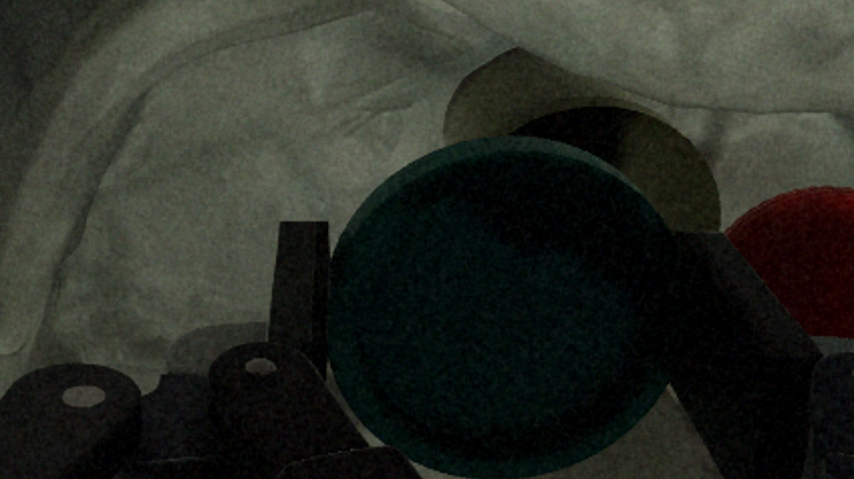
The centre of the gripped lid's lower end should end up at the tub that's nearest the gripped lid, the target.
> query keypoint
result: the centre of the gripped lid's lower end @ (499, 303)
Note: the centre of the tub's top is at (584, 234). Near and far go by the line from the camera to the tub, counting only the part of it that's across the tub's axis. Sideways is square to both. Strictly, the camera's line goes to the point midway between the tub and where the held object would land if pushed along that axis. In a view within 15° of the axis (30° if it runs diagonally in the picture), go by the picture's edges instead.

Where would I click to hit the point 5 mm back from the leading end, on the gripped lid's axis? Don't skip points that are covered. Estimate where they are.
(505, 318)
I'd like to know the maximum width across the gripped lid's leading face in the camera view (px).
355 px
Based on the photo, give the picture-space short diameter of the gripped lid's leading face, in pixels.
315 px
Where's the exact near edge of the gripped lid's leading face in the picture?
(432, 150)
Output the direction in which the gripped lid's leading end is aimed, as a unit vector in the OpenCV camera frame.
[-0.01, -0.35, 0.94]
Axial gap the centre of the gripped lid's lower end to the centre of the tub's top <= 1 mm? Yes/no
no
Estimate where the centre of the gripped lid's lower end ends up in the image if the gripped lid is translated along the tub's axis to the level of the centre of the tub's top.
(470, 211)
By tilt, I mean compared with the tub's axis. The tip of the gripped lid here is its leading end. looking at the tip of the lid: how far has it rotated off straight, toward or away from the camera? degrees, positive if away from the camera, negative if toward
+4°
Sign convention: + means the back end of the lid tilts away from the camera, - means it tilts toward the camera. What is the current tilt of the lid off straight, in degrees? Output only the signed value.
-4
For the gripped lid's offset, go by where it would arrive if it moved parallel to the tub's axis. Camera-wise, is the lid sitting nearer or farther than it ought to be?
nearer
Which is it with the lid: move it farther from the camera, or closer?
Move it farther from the camera, 12.0 mm.
